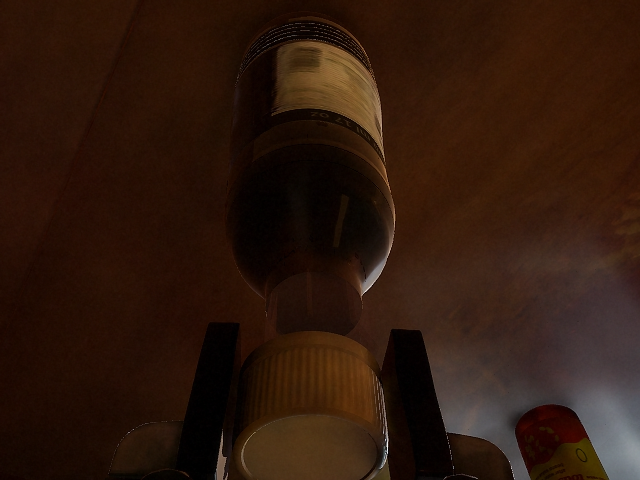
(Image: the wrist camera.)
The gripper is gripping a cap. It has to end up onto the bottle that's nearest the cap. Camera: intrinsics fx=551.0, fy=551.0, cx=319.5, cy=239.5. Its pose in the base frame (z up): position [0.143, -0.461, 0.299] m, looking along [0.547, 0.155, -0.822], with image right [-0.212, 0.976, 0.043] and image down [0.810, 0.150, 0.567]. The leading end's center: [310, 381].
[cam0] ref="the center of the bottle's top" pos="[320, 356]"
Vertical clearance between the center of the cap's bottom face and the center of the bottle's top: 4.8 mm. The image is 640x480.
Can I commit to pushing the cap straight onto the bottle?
Not yet. Shift the cap 2.6 mm to the right and 3.0 mm nearer to the camera. Then guide it straight on.
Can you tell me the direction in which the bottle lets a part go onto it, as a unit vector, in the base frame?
[0.00, 0.00, -1.00]
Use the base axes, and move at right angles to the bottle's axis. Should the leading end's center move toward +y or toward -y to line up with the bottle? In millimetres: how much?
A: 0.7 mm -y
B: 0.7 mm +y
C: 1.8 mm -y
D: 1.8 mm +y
D
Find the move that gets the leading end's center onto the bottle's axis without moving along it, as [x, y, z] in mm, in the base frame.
[-3.5, 1.8, 0.0]
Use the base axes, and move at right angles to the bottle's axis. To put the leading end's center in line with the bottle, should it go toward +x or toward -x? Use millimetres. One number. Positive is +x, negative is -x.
-3.5
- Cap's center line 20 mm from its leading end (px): [310, 459]
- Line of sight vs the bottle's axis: 47°
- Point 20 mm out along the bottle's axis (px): [324, 428]
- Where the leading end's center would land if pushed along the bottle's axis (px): [309, 366]
